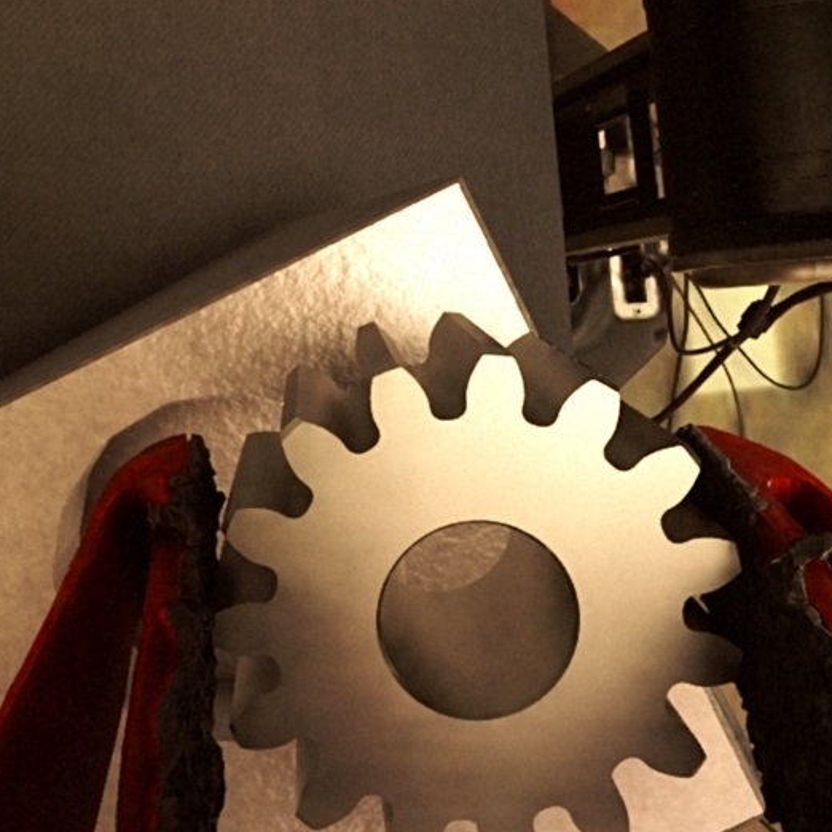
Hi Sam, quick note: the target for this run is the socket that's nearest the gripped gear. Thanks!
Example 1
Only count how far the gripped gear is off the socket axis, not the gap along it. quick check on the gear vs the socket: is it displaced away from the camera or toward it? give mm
toward the camera, 14.6 mm

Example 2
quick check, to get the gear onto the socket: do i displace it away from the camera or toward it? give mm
away from the camera, 14.6 mm

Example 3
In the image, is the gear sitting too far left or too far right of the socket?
Right

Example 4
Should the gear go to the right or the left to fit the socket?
It should go to the left.

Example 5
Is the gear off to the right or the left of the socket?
It's off to the right.
